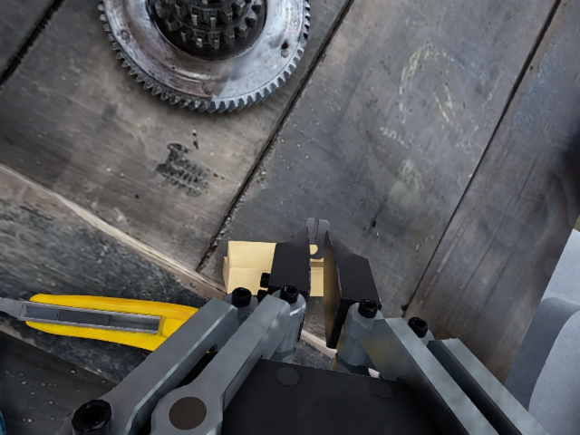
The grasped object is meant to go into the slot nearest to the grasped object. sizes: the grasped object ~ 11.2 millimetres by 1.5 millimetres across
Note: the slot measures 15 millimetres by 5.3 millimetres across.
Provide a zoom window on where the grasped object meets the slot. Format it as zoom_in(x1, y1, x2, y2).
zoom_in(260, 190, 360, 290)
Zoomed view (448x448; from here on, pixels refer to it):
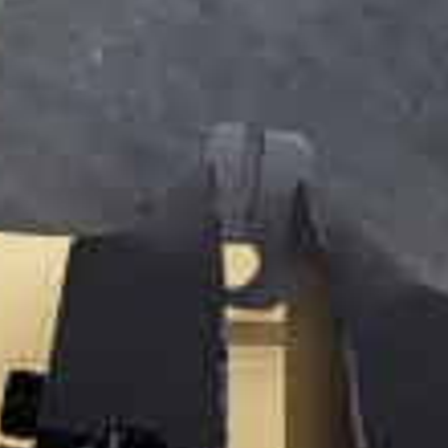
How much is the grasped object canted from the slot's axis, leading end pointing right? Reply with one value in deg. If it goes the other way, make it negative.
-0.6
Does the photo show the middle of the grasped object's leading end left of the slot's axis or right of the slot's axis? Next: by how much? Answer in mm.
1.0 mm left
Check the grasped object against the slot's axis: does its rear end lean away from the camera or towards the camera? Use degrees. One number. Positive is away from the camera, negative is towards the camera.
5.7
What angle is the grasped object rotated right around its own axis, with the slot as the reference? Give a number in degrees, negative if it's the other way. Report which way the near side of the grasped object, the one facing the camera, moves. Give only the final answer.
-12.1
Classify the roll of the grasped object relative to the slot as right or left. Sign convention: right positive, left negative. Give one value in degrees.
-12.1
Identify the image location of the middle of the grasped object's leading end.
x=228, y=305
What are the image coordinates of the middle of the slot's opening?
x=233, y=331
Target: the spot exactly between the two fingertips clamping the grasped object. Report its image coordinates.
x=248, y=187
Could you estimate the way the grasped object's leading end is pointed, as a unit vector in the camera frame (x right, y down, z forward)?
[-0.16, 0.95, 0.26]
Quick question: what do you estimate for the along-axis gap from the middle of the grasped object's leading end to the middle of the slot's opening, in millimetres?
3.0
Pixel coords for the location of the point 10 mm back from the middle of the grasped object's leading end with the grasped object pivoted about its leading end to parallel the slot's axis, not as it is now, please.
x=244, y=217
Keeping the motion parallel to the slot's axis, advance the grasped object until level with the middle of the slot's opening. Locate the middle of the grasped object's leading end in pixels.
x=223, y=331
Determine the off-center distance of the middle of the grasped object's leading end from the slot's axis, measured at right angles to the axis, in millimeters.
1.0
